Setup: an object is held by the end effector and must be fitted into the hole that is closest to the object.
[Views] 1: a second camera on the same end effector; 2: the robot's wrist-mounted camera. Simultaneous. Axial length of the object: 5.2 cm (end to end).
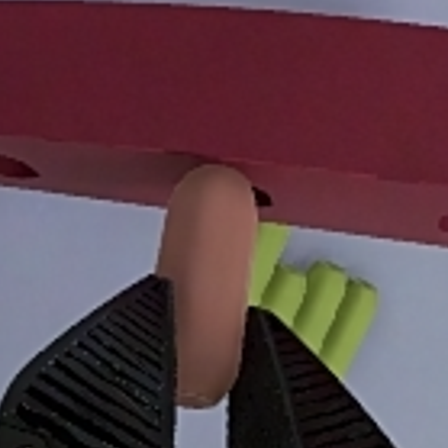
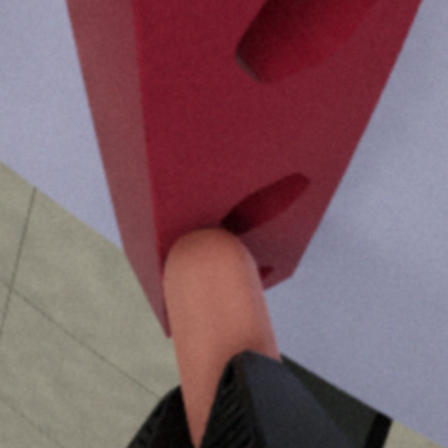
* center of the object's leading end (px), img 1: (218, 180)
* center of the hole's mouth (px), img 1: (222, 193)
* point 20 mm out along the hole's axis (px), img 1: (207, 269)
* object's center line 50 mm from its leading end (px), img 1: (185, 389)
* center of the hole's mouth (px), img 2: (263, 206)
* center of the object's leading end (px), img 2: (202, 241)
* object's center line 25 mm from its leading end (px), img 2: (225, 345)
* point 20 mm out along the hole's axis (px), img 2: (306, 277)
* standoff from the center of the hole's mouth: 1.8 mm
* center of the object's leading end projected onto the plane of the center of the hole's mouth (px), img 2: (198, 234)
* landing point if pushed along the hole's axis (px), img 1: (220, 172)
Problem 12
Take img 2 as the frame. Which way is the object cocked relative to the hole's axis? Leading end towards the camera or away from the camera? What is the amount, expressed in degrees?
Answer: away, 10°
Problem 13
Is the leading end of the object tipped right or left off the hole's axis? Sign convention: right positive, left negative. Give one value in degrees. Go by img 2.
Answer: 14
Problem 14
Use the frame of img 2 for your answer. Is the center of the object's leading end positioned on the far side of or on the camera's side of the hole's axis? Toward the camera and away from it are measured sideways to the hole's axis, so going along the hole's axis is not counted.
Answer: camera's side
